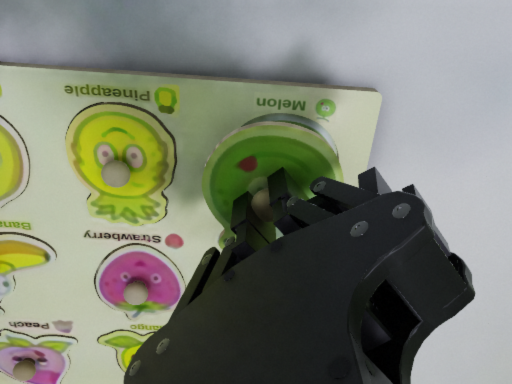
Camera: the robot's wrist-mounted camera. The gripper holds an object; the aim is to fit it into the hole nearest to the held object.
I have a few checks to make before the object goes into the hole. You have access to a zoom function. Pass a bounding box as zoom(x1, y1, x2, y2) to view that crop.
zoom(130, 20, 440, 330)
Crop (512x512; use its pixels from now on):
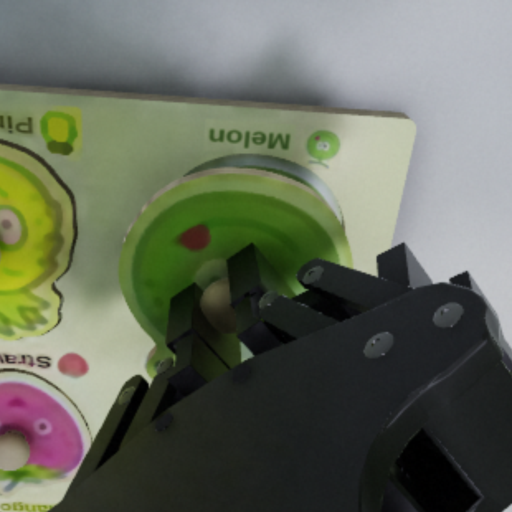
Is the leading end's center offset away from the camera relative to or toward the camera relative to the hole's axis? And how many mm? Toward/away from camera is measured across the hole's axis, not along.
Toward, 9.4 mm
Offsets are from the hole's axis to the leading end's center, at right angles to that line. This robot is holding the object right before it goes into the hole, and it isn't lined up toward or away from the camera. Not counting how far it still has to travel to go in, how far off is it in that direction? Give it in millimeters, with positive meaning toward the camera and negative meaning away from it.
+9.4 mm
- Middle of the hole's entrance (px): (248, 261)
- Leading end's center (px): (235, 294)
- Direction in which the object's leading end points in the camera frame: [0.00, -0.48, 0.87]
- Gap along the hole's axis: 35.1 mm
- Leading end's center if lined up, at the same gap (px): (257, 324)
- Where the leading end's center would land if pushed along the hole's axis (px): (230, 234)
